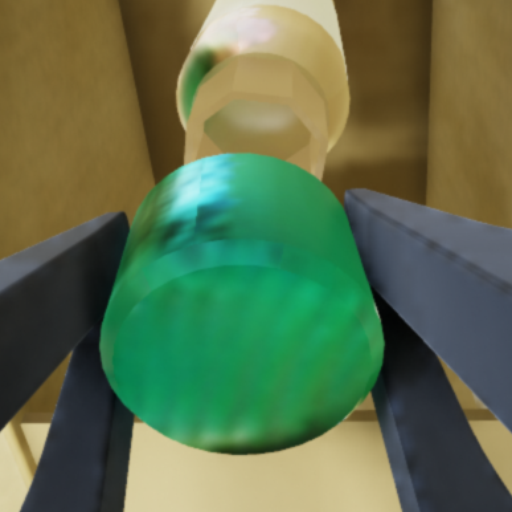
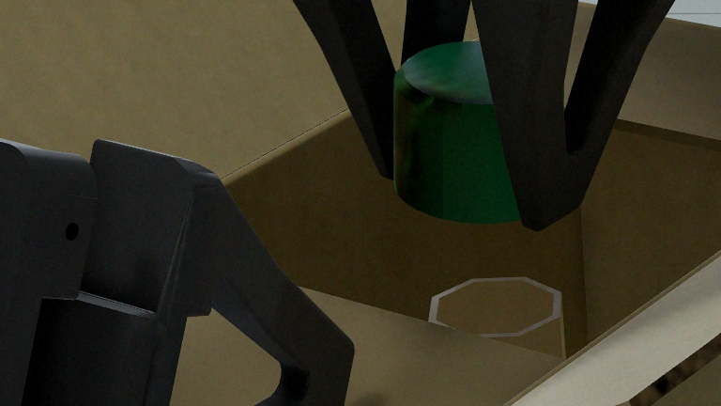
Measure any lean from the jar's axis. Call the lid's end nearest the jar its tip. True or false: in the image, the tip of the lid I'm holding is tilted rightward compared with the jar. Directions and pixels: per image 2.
False
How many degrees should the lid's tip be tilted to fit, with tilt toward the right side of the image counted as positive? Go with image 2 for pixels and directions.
5°
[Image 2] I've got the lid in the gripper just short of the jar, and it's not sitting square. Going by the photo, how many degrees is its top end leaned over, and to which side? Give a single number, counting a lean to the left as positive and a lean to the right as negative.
-5°
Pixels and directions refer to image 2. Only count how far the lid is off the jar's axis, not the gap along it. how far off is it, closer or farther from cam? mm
closer, 1.0 mm
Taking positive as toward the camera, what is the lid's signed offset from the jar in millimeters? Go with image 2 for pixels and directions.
+1.0 mm
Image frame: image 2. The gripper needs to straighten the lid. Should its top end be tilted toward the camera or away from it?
away
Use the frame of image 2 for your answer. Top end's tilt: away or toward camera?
toward
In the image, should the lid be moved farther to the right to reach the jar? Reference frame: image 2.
Yes
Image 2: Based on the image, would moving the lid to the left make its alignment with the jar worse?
Yes
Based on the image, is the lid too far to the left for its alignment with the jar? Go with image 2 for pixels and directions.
Yes
